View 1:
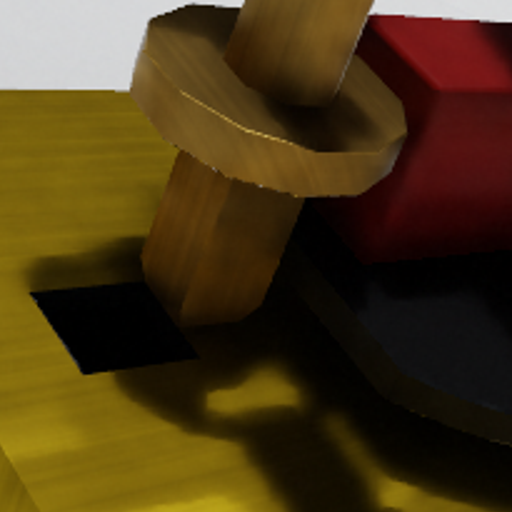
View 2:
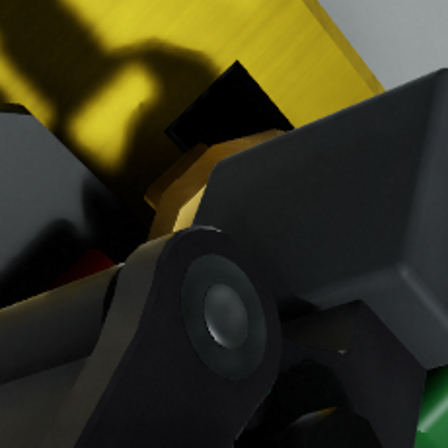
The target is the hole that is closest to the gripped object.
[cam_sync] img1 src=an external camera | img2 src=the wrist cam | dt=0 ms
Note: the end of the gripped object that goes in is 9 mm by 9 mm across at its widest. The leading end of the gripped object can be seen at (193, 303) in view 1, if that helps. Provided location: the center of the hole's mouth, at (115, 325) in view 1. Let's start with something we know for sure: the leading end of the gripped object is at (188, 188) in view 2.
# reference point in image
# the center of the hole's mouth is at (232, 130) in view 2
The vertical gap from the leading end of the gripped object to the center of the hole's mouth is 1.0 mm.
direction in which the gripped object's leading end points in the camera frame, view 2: [-0.42, -0.33, 0.84]
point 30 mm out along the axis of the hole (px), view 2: (349, 202)
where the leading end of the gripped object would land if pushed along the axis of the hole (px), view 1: (190, 310)
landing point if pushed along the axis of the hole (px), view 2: (185, 186)
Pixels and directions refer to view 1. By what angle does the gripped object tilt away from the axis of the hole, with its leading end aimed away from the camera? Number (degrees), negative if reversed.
-0.5
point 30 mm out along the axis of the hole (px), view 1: (207, 58)
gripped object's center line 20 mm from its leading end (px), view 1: (257, 137)
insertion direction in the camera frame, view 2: [-0.43, -0.32, 0.84]
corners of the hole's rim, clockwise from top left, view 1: (36, 295), (141, 285), (192, 355), (86, 370)
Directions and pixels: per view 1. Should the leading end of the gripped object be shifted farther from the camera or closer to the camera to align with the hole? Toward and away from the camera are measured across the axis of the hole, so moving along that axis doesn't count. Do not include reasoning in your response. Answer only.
closer
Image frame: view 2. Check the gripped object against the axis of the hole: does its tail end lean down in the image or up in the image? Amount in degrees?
0.5° down
